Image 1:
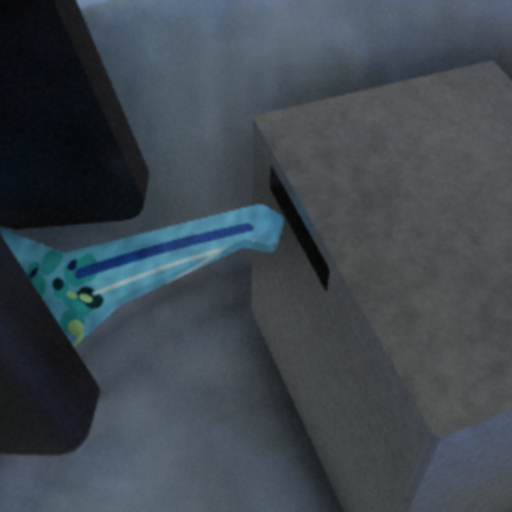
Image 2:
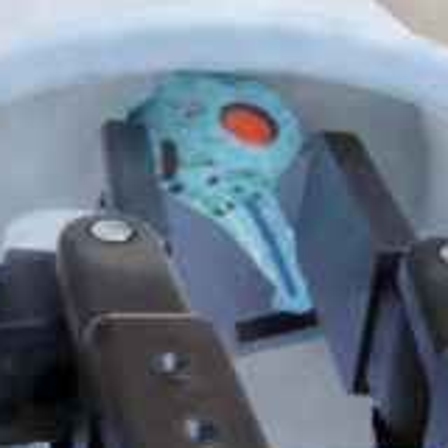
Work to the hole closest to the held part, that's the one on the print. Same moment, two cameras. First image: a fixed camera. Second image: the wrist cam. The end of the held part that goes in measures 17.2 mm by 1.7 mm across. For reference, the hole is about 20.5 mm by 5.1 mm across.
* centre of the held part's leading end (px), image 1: (281, 217)
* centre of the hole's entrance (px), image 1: (297, 225)
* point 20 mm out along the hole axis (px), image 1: (156, 266)
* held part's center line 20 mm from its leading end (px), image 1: (145, 261)
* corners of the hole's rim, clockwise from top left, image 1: (270, 163), (329, 269), (326, 293), (269, 188)
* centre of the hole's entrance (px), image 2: (295, 319)
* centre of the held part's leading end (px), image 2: (306, 309)
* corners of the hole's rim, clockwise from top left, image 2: (234, 323), (352, 294), (358, 315), (237, 345)
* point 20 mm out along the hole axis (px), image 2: (262, 233)
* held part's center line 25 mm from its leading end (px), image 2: (250, 212)
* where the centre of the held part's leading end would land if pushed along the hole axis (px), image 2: (308, 315)
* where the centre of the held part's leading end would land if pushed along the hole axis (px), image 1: (291, 215)

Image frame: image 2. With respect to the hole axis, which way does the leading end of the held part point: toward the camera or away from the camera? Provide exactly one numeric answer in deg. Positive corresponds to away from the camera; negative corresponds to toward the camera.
4

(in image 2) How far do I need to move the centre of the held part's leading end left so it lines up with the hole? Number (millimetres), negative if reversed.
2.3

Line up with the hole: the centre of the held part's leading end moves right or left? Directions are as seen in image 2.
left

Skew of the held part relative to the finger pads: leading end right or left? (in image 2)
right

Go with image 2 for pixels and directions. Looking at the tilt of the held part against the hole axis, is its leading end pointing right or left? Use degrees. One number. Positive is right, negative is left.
7

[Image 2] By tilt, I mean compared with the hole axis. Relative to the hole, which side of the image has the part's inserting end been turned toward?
Right
